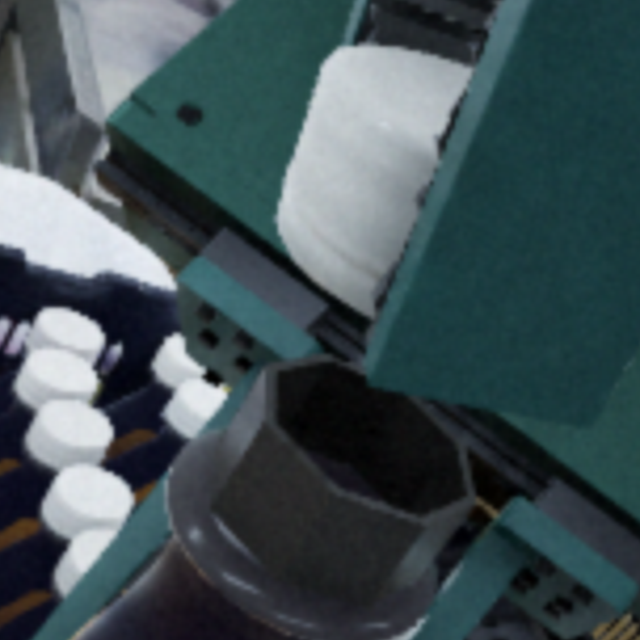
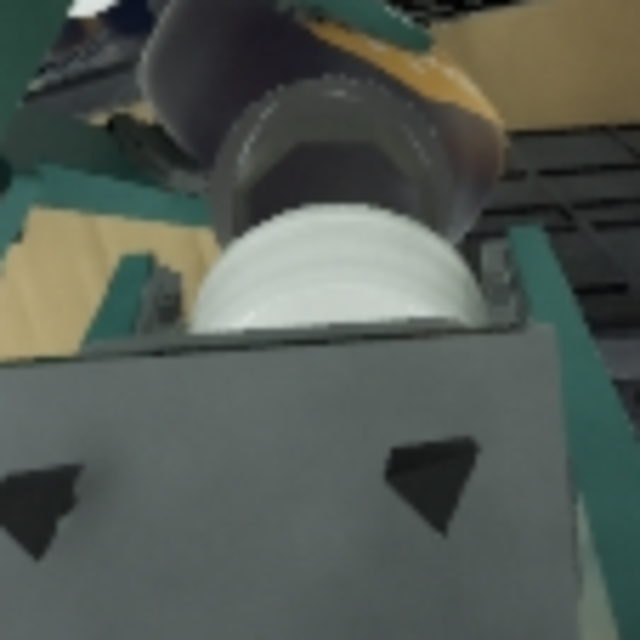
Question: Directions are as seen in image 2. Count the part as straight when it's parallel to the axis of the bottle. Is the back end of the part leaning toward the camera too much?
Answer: No
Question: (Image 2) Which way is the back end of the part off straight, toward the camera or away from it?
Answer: Away from the camera, by 12°.
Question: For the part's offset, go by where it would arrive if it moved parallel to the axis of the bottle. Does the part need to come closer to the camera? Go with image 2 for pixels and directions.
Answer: Yes.
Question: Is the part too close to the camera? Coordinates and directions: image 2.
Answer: No.
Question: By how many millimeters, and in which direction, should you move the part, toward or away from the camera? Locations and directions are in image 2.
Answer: 5.4 mm toward the camera
